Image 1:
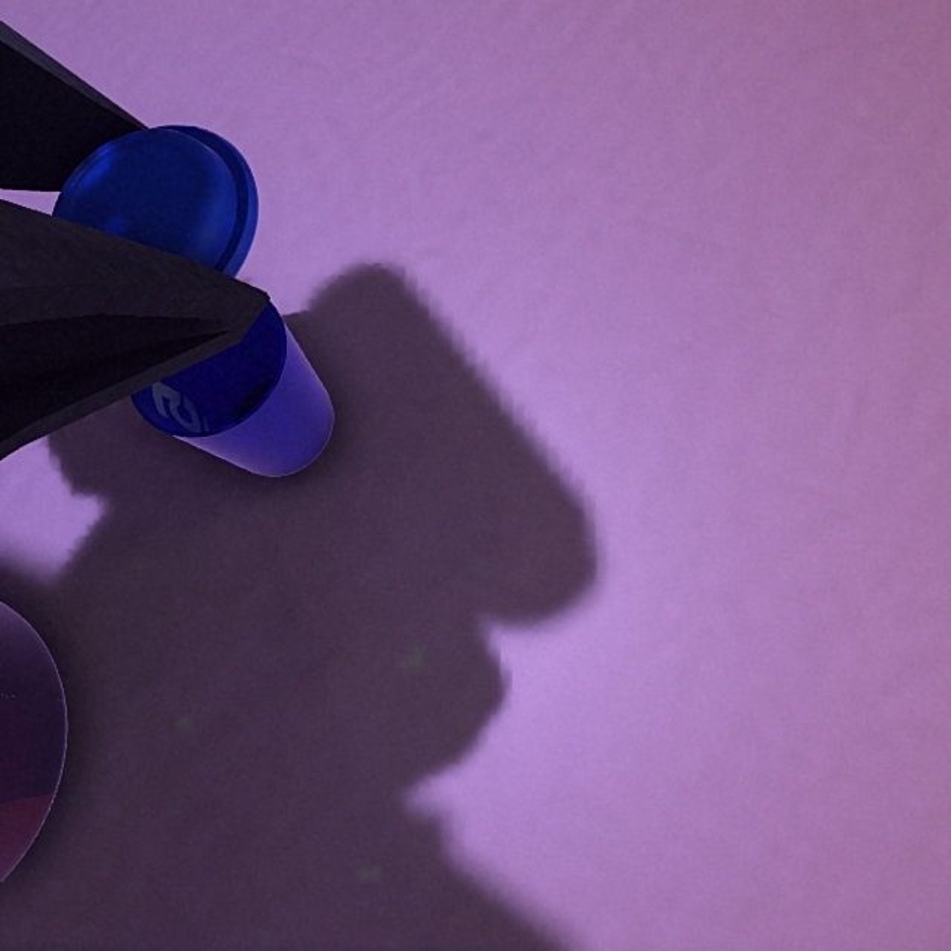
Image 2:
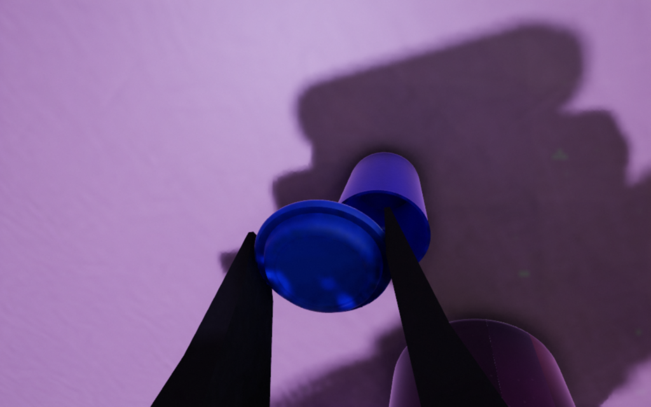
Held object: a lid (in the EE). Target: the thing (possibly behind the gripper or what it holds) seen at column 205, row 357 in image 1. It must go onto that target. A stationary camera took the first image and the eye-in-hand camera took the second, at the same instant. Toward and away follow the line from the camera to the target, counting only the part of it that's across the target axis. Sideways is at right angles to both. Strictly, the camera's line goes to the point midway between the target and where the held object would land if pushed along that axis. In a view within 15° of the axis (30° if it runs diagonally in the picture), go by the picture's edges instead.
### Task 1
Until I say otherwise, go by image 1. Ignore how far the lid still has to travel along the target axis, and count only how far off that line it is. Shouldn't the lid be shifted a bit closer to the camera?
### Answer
Yes
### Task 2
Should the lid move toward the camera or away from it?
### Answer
toward
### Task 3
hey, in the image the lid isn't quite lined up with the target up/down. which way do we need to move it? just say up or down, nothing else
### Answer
down
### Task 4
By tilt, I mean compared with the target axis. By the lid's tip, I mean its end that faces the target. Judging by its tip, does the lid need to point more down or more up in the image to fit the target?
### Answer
down
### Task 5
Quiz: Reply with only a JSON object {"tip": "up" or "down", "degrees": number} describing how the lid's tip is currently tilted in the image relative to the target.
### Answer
{"tip": "up", "degrees": 4}
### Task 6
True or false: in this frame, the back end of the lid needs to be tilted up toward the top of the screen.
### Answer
True
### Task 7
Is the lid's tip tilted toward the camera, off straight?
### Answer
Yes.
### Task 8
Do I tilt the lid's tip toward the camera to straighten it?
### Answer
No.
